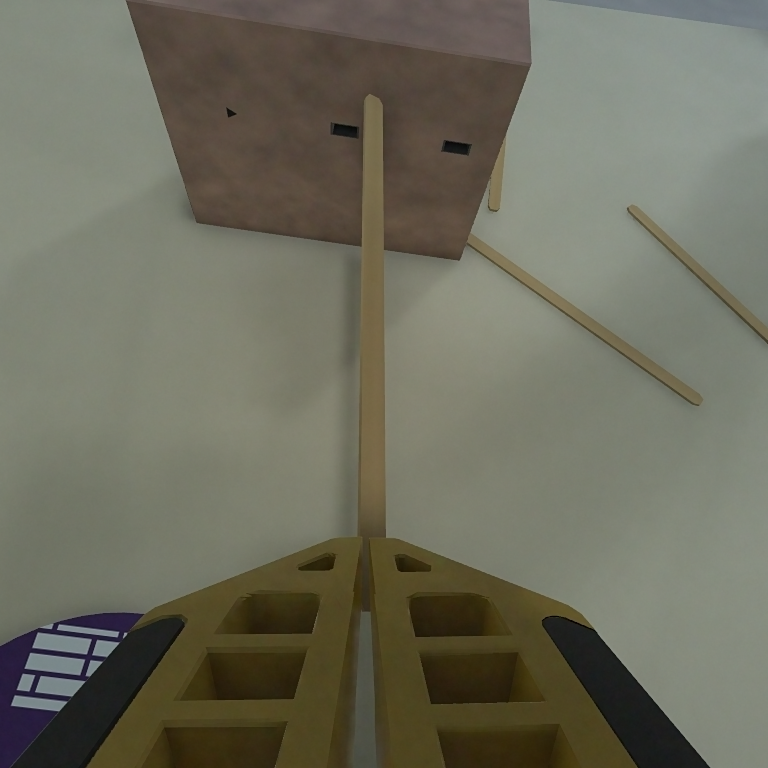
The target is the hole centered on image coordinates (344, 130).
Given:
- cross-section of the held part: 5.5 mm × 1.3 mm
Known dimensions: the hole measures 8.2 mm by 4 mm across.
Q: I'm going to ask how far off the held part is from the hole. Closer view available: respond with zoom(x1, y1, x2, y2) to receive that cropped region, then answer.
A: zoom(230, 0, 460, 230)
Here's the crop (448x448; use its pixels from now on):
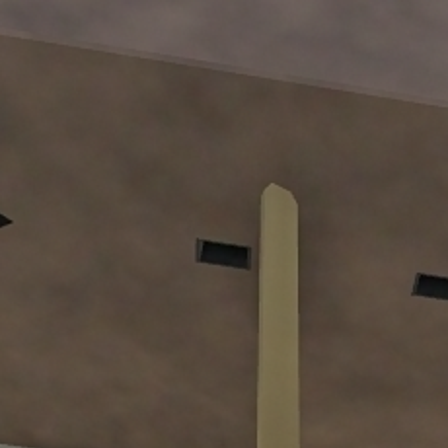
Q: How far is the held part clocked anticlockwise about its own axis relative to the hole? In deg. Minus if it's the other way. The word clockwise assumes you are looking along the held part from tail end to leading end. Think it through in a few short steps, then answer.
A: Across its leading end, its midline runs from (265, 184) to (293, 197)
Matched to the hole, that would run from (263, 189) to (294, 192)
So it's rolled about 21° clockwise
Final answer: -21
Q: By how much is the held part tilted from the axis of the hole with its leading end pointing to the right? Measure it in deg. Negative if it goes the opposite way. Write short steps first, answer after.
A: Leading end at (279, 190)
30 mm back along its center line: (278, 336)
If it were straight, that would be at (256, 332)
The difference has a component of 22.1 px to the right
At about 7.24 px/mm, that's 22.1 / 7.24 = 3.1 mm
Its tail end leans asin(3.1 / 30) = 6° that way, so its leading end points to the left
Final answer: -6
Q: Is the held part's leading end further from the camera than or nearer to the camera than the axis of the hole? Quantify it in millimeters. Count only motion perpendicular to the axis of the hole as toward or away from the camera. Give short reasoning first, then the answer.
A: Leading end at (279, 190), hole at (223, 254)
Gap along the axis ≈ 8.5 mm
Pushed straight in, it lands at (284, 155)
Its miss has a component of 111.3 px nearer to the camera
Scale that way ≈ 5.5 px/mm
Offset = 111.3 / 5.5 = 20.2 mm
Final answer: Nearer, 20.2 mm
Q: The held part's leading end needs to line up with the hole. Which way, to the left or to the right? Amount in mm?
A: Left, 7.1 mm
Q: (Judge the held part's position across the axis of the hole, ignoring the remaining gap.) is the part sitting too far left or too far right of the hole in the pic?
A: too far right
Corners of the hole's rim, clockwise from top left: (199, 240), (247, 247), (246, 268), (199, 260)
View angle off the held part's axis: 36 degrees
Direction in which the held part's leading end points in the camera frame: [-0.01, -0.91, 0.42]
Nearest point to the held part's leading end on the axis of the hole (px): (217, 288)
